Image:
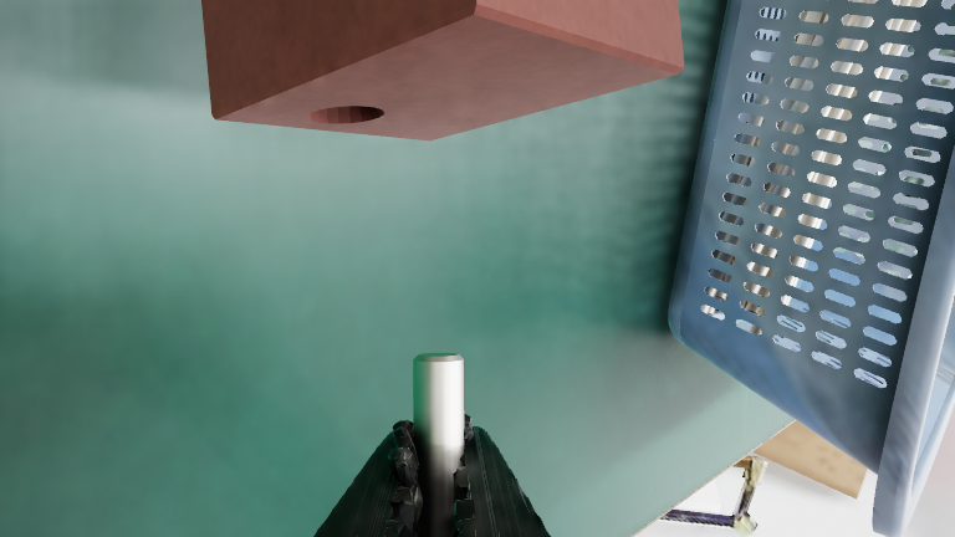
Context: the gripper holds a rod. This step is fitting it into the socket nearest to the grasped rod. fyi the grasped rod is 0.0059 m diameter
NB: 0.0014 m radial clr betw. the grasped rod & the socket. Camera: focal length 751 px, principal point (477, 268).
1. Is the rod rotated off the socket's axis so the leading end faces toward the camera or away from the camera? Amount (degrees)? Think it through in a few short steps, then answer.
If it were straight, the rod would be seen about 96° from end-on
It's seen about 95° from end-on
Its rear end leans 96 - 95 = 1° toward the camera, so its leading end points away from the camera
Answer: away, 1°
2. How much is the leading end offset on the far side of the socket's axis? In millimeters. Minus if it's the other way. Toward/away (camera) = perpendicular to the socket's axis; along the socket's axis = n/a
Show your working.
Leading end at (438, 354), socket at (346, 115)
Gap along the axis ≈ 28.9 mm
Pushed straight in, it lands at (416, 113)
Its miss has a component of 2.8 px away from the camera
Scale that way ≈ 1.89 px/mm
Offset = 2.8 / 1.89 = 1.5 mm
Answer: 1.5
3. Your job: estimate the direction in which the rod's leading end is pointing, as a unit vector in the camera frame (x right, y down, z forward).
[-0.01, -1.00, 0.02]
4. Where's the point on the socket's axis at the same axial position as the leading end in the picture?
(369, 363)
